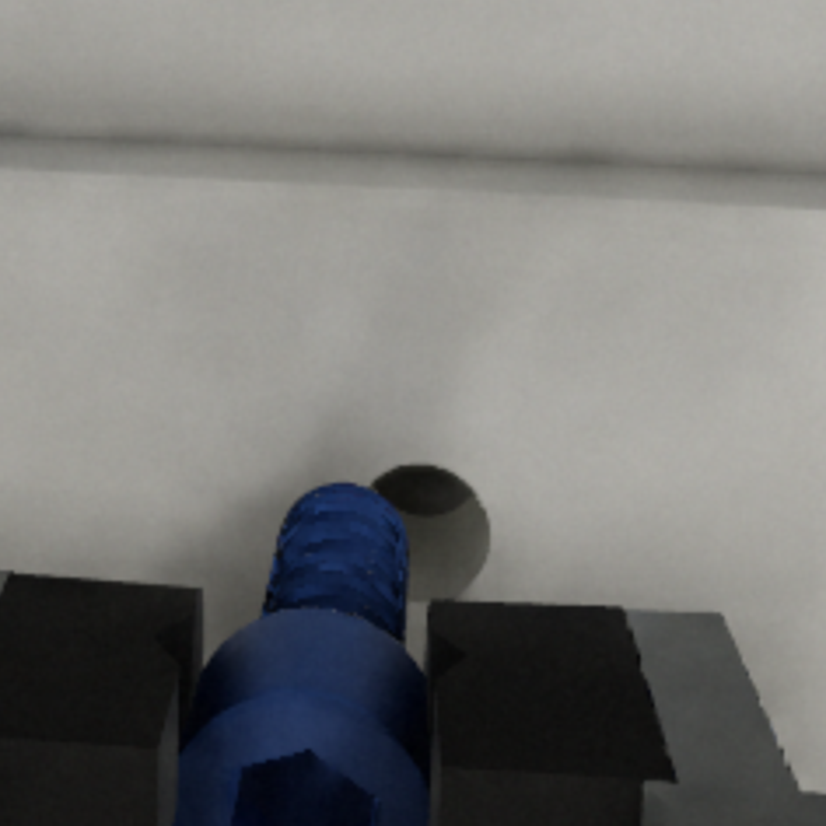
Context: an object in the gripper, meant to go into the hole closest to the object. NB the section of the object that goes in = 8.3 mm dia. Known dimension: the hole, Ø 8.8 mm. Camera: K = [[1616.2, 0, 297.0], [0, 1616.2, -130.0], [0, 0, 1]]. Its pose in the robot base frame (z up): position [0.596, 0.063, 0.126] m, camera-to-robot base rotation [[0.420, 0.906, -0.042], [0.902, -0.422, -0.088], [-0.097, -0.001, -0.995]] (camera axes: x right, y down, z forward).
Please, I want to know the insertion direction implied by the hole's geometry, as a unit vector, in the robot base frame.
[0.00, 0.00, -1.00]
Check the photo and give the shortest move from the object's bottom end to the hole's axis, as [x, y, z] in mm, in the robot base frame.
[3.0, 3.8, 0.0]
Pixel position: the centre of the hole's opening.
(420, 533)
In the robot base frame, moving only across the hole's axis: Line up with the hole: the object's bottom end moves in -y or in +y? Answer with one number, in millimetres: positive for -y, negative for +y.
-4
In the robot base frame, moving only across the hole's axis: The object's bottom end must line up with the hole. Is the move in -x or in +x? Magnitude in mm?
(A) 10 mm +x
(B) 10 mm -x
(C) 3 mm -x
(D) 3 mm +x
D
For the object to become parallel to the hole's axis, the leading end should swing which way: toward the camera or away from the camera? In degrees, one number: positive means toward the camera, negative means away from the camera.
-3
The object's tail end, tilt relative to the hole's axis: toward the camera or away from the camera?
away
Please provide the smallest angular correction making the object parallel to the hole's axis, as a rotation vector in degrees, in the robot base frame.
[-1, -2, 0]
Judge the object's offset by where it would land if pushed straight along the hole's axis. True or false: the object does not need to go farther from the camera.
False
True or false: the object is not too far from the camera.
True
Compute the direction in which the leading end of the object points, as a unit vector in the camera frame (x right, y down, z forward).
[0.10, -0.04, 0.99]
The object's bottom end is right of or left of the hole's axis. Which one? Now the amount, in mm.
5 mm left
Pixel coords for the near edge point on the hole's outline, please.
(427, 466)
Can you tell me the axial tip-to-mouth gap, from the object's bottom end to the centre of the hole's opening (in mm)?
4
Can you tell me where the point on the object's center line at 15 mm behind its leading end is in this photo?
(323, 668)
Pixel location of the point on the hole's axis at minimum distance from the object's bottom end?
(418, 562)
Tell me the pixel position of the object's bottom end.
(344, 541)
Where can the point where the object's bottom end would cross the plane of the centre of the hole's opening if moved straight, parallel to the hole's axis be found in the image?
(348, 514)
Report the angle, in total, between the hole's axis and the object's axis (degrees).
3
